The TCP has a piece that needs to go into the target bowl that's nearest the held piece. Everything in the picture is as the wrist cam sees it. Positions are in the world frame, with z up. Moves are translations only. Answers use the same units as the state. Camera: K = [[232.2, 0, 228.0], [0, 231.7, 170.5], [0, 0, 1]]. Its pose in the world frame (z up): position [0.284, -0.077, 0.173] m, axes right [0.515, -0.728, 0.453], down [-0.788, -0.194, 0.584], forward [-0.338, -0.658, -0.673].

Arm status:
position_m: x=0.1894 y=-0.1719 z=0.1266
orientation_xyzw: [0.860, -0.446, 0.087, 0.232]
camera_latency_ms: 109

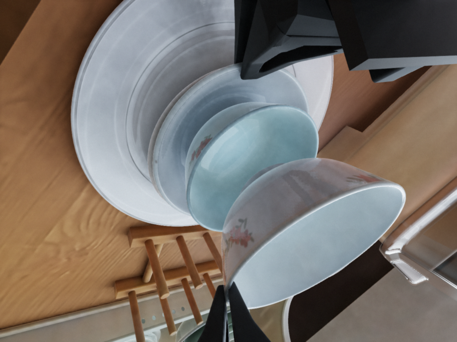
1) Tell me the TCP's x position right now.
0.1894 m

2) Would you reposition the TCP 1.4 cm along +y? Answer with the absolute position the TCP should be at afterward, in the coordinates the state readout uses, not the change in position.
x=0.1894 y=-0.1579 z=0.1266
